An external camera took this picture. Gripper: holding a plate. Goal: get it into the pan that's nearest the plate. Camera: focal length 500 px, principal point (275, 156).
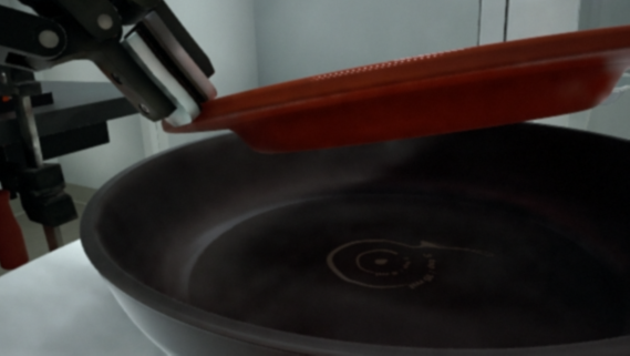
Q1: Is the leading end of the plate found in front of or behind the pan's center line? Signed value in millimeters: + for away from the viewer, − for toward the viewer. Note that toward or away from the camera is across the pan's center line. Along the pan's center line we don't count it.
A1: 7.2

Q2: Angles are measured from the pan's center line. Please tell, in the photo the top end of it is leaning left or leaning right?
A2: left

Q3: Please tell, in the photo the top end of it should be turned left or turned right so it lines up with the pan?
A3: right

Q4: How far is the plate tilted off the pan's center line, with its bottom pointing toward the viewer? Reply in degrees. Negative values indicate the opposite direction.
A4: 11

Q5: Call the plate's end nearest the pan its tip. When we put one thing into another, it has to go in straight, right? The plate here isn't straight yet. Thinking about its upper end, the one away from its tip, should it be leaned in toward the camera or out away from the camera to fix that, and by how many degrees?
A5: In toward the camera, 11 degrees.
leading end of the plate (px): (413, 131)
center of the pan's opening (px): (387, 171)
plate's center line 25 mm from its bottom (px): (407, 85)
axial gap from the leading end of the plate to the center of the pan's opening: 20.3 mm
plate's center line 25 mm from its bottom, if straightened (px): (414, 84)
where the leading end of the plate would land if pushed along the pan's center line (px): (412, 168)
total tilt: 14°
